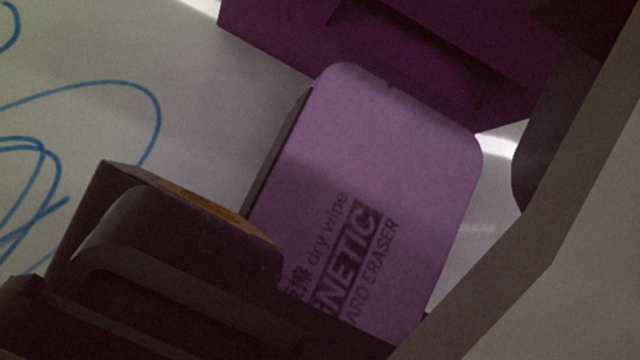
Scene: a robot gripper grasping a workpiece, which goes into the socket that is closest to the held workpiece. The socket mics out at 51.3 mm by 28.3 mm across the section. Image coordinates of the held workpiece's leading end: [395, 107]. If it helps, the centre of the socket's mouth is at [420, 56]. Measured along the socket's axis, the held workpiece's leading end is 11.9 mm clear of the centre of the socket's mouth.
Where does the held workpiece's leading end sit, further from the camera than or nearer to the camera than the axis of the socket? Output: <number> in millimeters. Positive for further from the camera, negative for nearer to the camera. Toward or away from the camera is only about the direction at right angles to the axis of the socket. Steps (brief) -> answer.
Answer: Leading end at [395, 107], socket at [420, 56]
Gap along the axis ≈ 11.9 mm
Pushed straight in, it lands at [412, 70]
Its miss has a component of 16.5 px further from the camera
Scale that way ≈ 1.58 px/mm
Offset = 16.5 / 1.58 = 10.4 mm
Answer: 10.4

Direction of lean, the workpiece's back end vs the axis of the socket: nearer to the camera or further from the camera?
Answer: nearer

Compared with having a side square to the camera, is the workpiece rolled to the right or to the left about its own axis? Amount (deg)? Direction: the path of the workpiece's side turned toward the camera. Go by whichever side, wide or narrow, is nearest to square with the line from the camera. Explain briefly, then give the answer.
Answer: Across its leading end, its midline runs from [333, 70] to [454, 141]
Square to the camera, that would run from [329, 78] to [463, 136]
So it's rolled about 16° to the right
Answer: right, 16°

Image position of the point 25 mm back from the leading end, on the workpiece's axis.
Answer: [360, 186]

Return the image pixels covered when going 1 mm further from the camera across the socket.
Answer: 1.7

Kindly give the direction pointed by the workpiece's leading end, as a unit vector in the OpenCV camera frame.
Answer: [0.42, -0.88, 0.25]

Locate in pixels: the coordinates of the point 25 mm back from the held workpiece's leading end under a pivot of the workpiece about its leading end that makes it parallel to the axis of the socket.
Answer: [359, 187]
